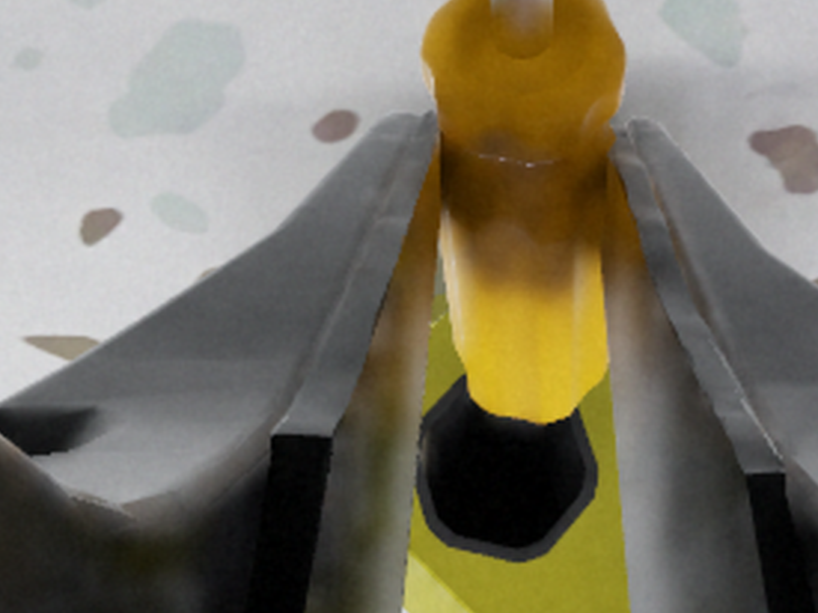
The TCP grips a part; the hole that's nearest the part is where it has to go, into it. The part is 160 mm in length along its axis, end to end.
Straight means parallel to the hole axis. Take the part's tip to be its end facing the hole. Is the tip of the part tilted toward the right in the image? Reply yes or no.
yes
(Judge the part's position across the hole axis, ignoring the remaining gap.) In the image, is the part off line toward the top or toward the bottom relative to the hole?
Toward the top
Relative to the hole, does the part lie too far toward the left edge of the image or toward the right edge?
It lies too far toward the right edge.
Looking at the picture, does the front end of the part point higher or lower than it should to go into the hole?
lower
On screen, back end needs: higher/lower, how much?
Lower, 3.9°
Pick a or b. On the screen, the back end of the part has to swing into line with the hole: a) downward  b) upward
a
